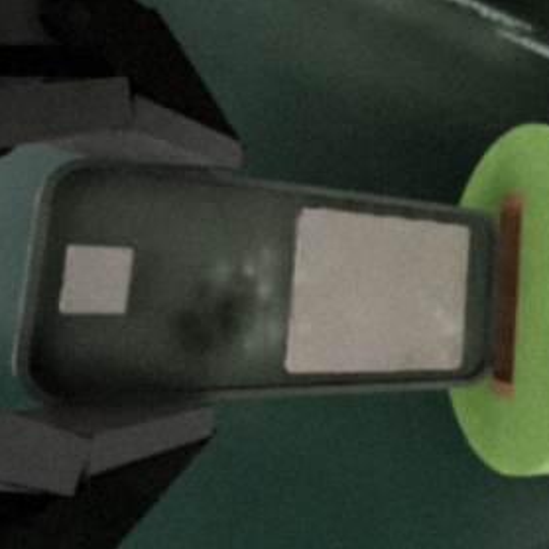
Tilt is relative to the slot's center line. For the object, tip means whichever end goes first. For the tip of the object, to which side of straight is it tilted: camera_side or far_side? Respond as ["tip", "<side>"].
["tip", "far_side"]

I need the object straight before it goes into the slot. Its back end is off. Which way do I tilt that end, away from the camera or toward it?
Away from the camera.

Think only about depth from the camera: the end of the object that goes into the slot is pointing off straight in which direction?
Away from the camera

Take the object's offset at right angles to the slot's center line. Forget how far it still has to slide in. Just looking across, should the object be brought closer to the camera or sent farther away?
closer

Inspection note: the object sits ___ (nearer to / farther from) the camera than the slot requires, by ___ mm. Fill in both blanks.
Farther from, 5 mm

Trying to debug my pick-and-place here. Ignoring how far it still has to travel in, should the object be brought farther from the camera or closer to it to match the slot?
Closer

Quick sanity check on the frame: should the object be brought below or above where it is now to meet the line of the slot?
Above

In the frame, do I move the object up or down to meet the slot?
up

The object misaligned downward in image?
Yes
